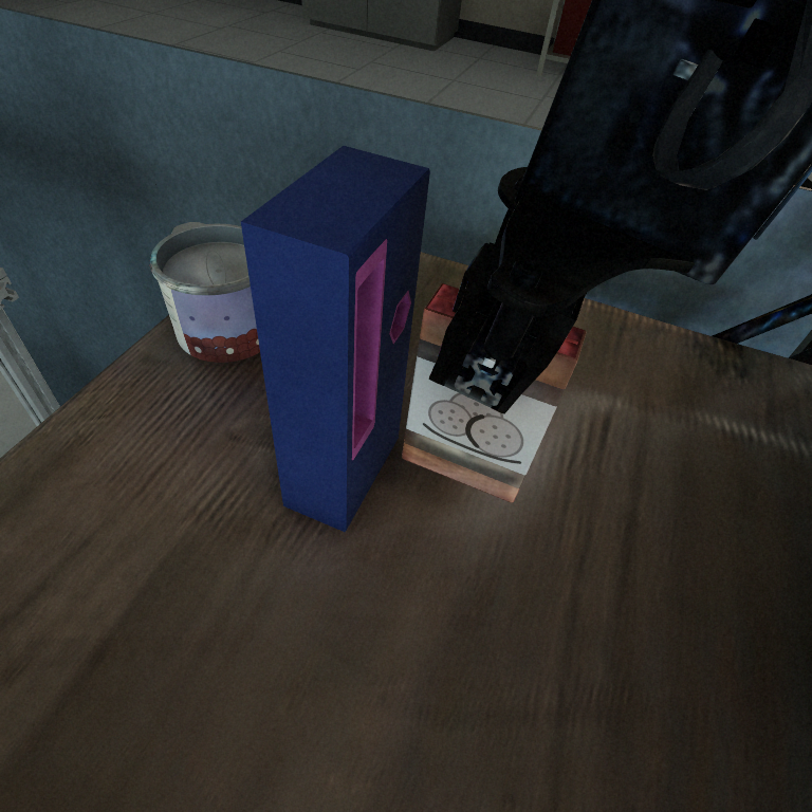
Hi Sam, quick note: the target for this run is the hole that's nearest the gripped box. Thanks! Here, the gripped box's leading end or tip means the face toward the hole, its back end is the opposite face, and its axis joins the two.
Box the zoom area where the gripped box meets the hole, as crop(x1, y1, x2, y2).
crop(240, 160, 590, 510)
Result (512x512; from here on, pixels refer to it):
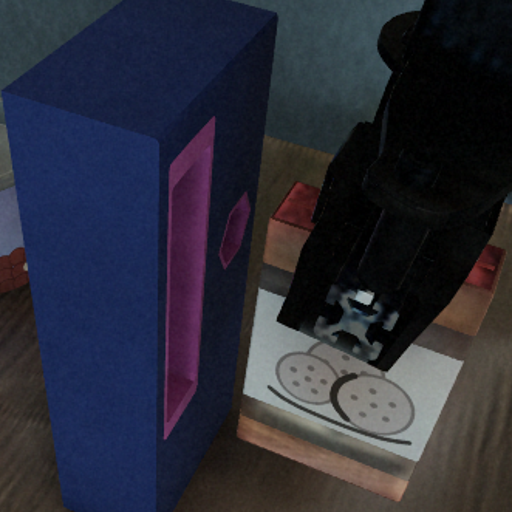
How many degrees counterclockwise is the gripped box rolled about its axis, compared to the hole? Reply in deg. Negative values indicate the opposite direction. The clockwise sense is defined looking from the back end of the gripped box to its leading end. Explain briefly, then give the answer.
Across its leading end, its midline runs from (249, 345) to (273, 305)
Matched to the hole, that would run from (249, 345) to (273, 305)
So it's rolled about 0°
Answer: 0
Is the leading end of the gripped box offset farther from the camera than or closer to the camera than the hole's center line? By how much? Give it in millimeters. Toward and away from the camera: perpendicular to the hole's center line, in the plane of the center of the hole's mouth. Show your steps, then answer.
Leading end at (261, 324), hole at (186, 300)
Gap along the axis ≈ 20.8 mm
Pushed straight in, it lands at (184, 297)
Its miss has a component of 2.7 px closer to the camera
Scale that way ≈ 1.18 px/mm
Offset = 2.7 / 1.18 = 2.3 mm
Answer: Closer, 2.3 mm
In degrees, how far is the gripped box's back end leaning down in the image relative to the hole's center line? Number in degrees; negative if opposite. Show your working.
Leading end at (261, 324)
30 mm back along its center line: (378, 368)
If it were straight, that would be at (379, 366)
The difference has a component of 2.1 px down in the image
At about 4.24 px/mm, that's 2.1 / 4.24 = 0.5 mm
Its back end leans asin(0.5 / 30) = 1° that way, so its leading end points up in the image
Answer: 1
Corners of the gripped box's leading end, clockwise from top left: (295, 178), (256, 400), (235, 439), (268, 217)
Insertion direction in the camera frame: [-0.92, -0.34, 0.20]
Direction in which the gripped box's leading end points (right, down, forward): [-0.92, -0.35, 0.20]
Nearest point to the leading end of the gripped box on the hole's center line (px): (262, 327)
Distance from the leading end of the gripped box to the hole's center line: 2.3 mm
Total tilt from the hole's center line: 1°
